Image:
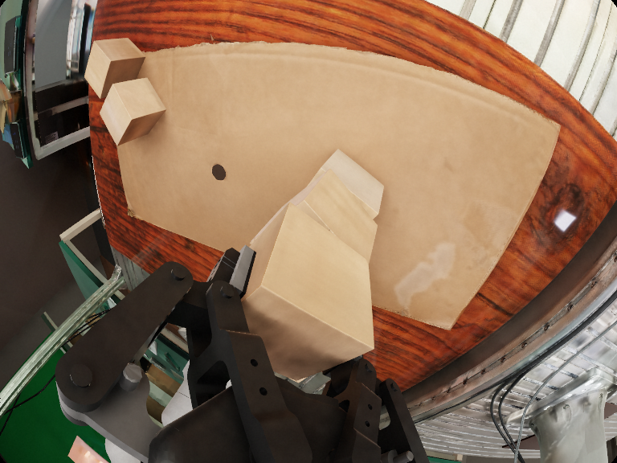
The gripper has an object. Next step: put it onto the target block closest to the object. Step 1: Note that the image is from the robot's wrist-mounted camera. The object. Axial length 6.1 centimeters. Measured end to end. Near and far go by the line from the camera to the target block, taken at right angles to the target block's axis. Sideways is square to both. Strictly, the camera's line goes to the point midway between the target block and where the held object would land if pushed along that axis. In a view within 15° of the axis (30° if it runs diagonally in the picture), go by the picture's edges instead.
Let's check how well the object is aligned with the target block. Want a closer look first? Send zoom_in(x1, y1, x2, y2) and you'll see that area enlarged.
zoom_in(220, 150, 490, 420)
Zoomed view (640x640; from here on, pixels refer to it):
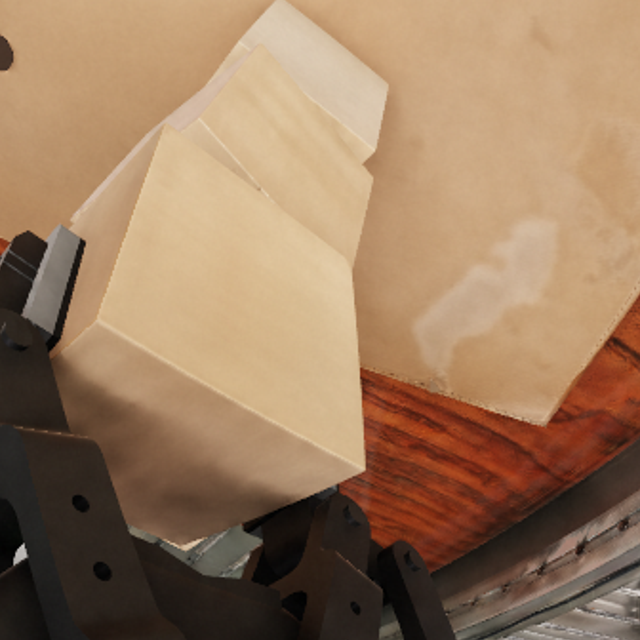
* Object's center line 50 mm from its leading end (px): (157,421)

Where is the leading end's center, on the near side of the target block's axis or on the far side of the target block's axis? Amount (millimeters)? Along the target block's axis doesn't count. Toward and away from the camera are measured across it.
Near side, 5.8 mm
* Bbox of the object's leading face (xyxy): [42, 119, 351, 364]
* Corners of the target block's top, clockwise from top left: (67,220), (198,115), (350,288), (201,355)

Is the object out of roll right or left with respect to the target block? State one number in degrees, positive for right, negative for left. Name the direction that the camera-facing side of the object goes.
-6
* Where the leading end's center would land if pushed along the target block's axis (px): (204,237)
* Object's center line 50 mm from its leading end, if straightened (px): (105,406)
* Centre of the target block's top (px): (200,253)
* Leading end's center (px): (190,261)

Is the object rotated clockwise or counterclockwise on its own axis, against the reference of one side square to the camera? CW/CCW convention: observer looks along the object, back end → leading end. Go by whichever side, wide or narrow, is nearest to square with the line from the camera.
Clockwise

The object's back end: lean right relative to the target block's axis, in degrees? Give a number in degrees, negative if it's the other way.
12

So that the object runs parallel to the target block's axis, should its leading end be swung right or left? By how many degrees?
Right, 12°
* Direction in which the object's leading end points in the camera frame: [0.11, -0.57, 0.81]
